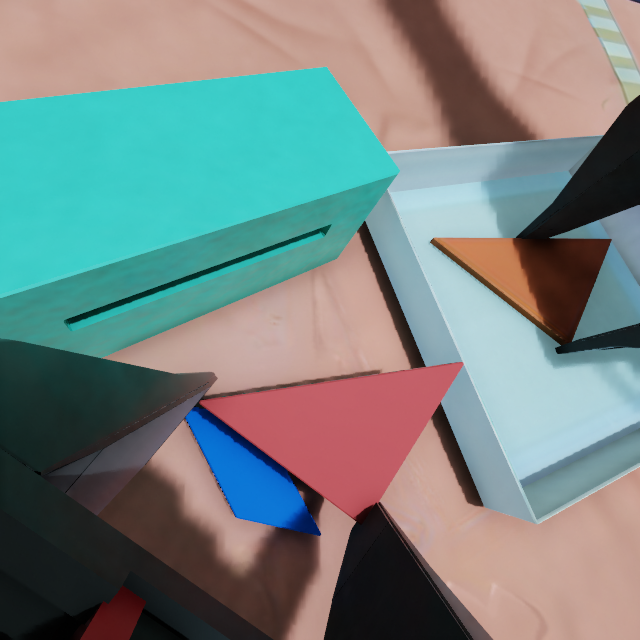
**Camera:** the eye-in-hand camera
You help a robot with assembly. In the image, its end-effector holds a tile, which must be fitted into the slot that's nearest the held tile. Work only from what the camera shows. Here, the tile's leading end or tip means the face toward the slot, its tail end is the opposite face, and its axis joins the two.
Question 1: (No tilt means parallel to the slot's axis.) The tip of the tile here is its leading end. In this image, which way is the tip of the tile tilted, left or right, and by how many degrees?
Right, 23 degrees
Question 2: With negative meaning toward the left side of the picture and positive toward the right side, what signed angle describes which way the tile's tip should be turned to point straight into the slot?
-23°
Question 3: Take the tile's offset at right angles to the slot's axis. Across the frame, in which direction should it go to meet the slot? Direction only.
left
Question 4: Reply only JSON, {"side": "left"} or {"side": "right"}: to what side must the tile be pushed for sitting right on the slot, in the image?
{"side": "left"}
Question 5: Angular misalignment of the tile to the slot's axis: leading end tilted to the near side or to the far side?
near side
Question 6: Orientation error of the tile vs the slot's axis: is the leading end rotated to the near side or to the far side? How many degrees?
near side, 4°
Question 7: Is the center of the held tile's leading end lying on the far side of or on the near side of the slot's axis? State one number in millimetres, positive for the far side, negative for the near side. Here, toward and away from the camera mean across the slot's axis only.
+3
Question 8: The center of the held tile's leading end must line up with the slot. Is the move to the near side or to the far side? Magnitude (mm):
near side, 3 mm
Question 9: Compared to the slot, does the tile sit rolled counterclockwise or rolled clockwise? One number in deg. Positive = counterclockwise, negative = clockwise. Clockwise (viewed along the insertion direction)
+11
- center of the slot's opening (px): [220, 270]
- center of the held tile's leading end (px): [341, 379]
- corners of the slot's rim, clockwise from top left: [62, 320], [332, 223], [324, 236], [71, 331]
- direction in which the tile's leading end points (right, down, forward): [-0.13, -0.98, 0.12]
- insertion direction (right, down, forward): [-0.52, -0.84, 0.16]
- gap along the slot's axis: 50 mm
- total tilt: 24°
